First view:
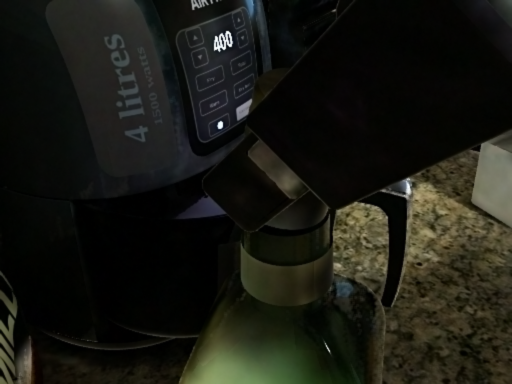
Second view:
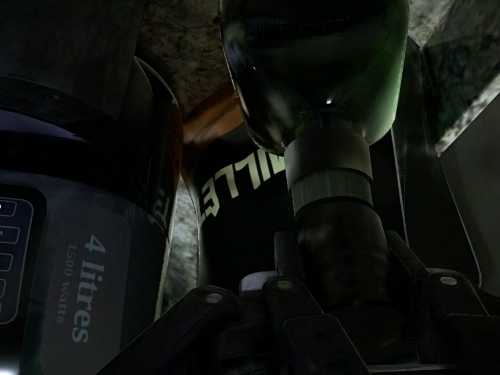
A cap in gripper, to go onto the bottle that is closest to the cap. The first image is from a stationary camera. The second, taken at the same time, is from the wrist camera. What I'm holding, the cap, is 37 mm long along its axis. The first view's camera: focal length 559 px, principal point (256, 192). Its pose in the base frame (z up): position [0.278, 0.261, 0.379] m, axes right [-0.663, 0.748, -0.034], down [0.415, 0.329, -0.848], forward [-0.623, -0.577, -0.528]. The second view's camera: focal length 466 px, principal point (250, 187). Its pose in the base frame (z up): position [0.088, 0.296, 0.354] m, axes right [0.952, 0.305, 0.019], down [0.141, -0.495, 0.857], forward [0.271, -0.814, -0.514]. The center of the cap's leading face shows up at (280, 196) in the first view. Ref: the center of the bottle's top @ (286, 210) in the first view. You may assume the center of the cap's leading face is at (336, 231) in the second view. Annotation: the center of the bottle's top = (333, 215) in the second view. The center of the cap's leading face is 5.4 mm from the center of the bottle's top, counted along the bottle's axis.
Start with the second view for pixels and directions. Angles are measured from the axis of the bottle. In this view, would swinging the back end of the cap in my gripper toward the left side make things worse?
No

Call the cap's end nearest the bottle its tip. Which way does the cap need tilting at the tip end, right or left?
Right

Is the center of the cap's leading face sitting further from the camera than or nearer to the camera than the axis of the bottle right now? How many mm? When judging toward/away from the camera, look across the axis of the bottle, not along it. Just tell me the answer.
further, 2 mm

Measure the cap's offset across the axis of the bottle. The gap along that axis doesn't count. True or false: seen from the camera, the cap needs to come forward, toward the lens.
True

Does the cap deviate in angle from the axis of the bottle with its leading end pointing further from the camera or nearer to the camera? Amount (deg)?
further, 14 degrees

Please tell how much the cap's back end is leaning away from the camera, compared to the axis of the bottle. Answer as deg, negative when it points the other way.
-14
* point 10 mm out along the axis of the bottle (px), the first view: (286, 184)
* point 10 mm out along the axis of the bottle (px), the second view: (337, 241)
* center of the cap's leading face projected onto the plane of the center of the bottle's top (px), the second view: (334, 217)
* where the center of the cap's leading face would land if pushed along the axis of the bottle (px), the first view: (280, 210)
